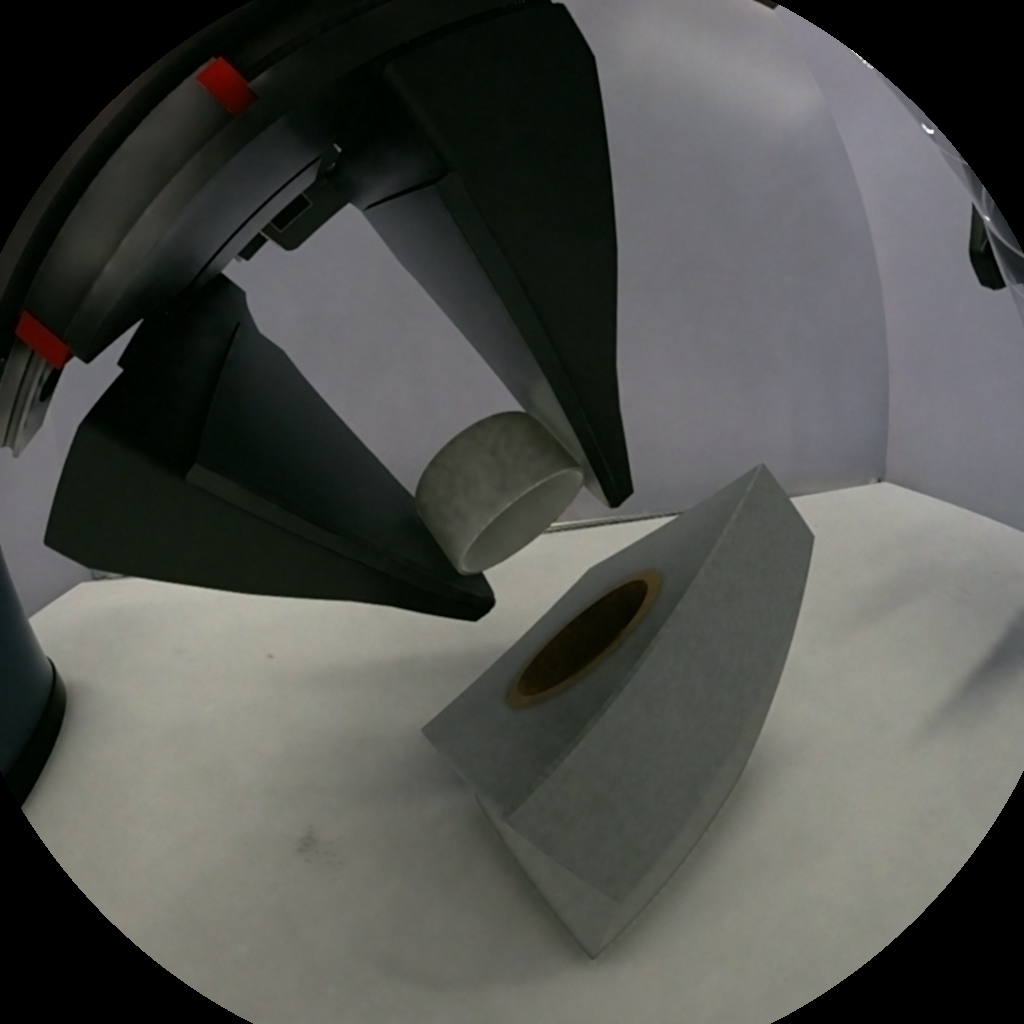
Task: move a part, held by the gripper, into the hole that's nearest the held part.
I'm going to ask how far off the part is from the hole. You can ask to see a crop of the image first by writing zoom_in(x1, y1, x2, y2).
zoom_in(310, 320, 730, 740)
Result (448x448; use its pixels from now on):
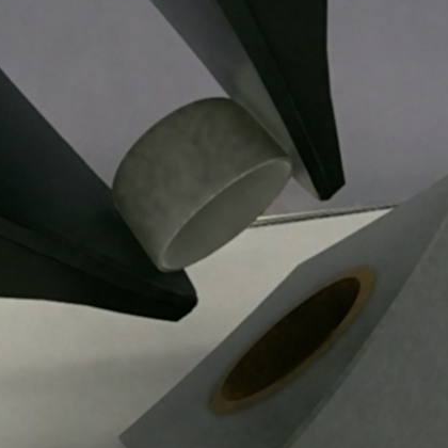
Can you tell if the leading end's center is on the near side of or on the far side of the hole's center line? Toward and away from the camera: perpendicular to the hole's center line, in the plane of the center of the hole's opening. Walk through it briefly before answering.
Leading end at (229, 218), hole at (288, 337)
Gap along the axis ≈ 23.8 mm
Pushed straight in, it lands at (317, 319)
Its miss has a component of 5.5 px to the near side
Scale that way ≈ 1.4 px/mm
Offset = 5.5 / 1.4 = 3.9 mm
Answer: Near side
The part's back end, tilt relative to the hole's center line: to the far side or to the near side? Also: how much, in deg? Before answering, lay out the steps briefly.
If it were straight, the part would be seen about 93° from end-on
It's seen about 105° from end-on
Its back end leans 105 - 93 = 12° to the far side, so its leading end points to the near side
Answer: 12° to the far side
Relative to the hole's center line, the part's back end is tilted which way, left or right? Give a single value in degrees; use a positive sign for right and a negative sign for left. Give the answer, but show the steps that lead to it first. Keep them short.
Leading end at (229, 218)
10 mm back along its center line: (195, 177)
If it were straight, that would be at (192, 175)
The difference has a component of 2.3 px right
At about 5.57 px/mm, that's 2.3 / 5.57 = 0.4 mm
Its back end leans asin(0.4 / 10) = 2° that way, so its leading end points left
Answer: 2
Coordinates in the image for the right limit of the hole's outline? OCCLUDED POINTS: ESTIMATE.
(355, 277)
